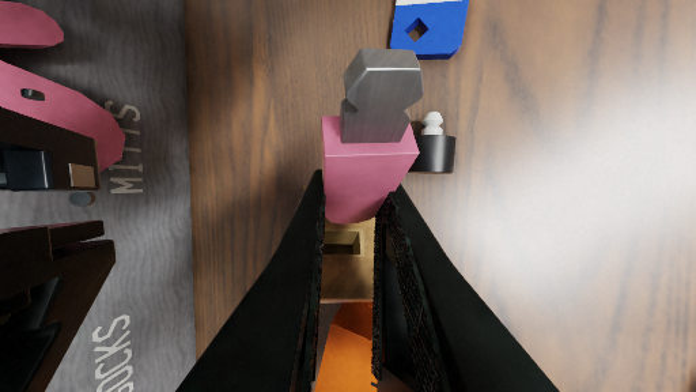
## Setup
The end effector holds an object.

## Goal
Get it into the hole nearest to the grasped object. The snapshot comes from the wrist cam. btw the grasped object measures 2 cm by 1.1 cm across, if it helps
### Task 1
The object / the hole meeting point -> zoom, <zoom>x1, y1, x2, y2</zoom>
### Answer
<zoom>180, 0, 500, 320</zoom>
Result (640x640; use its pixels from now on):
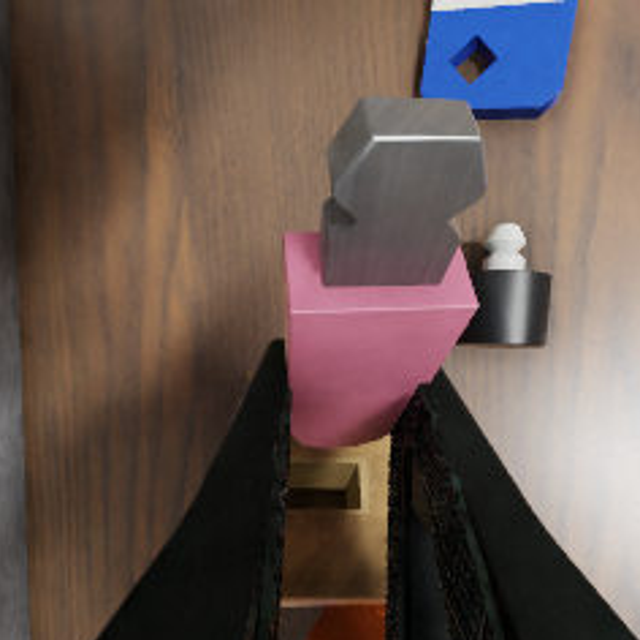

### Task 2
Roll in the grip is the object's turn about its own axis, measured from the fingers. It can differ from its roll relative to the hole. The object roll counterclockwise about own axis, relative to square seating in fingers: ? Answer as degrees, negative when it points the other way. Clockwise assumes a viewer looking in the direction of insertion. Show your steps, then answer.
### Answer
Across its leading end, its midline runs from [311, 423] to [363, 419]
Square in the fingers, that would run from [310, 419] to [363, 422]
So it's rolled about 8° counterclockwise
=> 8

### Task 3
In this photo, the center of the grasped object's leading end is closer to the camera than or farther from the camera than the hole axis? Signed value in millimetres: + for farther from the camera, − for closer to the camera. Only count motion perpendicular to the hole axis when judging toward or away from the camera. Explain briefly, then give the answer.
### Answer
Leading end at [337, 421], hole at [319, 485]
Gap along the axis ≈ 31.0 mm
Pushed straight in, it lands at [322, 471]
Its miss has a component of 13.8 px farther from the camera
Scale that way ≈ 3.77 px/mm
Offset = 13.8 / 3.77 = 3.7 mm
=> 3.7

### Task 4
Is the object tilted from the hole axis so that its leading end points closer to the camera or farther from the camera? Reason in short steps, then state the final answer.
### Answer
If it were straight, the object would be seen about 26° from end-on
It's seen about 23° from end-on
Its back end leans 26 - 23 = 3° closer to the camera, so its leading end points farther from the camera
=> farther

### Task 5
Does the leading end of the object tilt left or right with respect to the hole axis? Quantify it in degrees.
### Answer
0°

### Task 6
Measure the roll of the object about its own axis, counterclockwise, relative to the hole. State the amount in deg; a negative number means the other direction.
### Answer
5

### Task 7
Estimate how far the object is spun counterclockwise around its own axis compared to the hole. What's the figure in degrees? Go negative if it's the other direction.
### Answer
5
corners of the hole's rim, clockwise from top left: [278, 462], [359, 463], [361, 509], [277, 509]
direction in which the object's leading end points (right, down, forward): [-0.10, 0.44, 0.89]
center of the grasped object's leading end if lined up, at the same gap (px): [333, 438]
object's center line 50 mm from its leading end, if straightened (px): [403, 199]
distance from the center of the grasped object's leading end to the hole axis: 3.7 mm
